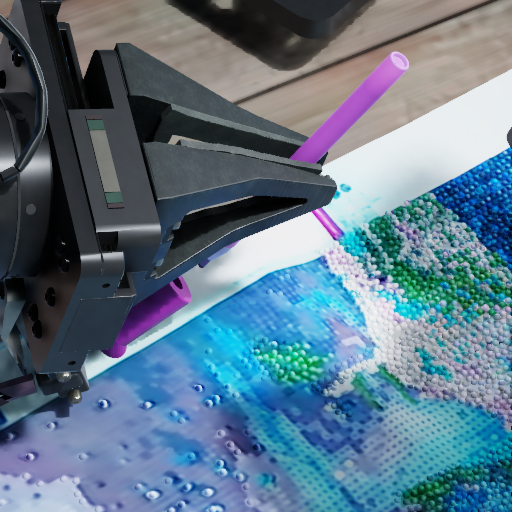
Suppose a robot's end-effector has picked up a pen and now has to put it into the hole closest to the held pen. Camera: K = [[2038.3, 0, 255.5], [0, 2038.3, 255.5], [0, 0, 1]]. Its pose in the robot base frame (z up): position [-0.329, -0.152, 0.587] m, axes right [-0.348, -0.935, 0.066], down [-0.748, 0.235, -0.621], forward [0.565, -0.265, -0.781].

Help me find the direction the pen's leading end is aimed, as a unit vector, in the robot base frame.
[0.16, 0.45, -0.88]

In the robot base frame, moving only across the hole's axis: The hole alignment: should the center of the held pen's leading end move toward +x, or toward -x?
+x

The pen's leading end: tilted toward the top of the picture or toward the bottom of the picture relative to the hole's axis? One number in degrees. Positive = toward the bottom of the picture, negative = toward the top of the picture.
8.7

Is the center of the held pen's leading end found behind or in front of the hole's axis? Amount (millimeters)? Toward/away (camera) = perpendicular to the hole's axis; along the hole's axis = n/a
In front, 9.5 mm

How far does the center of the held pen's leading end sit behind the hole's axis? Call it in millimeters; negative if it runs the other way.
-9.5

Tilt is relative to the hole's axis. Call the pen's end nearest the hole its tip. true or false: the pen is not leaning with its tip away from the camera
false

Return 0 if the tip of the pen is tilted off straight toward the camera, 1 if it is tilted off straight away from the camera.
1

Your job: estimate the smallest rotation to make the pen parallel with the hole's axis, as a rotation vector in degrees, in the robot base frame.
[28, 5, 8]

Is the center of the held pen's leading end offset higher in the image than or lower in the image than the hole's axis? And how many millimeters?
Lower, 1.6 mm

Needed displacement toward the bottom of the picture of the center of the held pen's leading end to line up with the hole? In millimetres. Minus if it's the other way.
-1.6
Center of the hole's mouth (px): (174, 277)
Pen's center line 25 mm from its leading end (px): (239, 225)
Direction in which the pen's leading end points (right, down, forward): [-0.53, 0.53, 0.65]
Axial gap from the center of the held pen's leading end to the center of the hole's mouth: 12.7 mm
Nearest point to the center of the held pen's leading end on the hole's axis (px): (203, 257)
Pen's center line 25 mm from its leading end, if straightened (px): (260, 225)
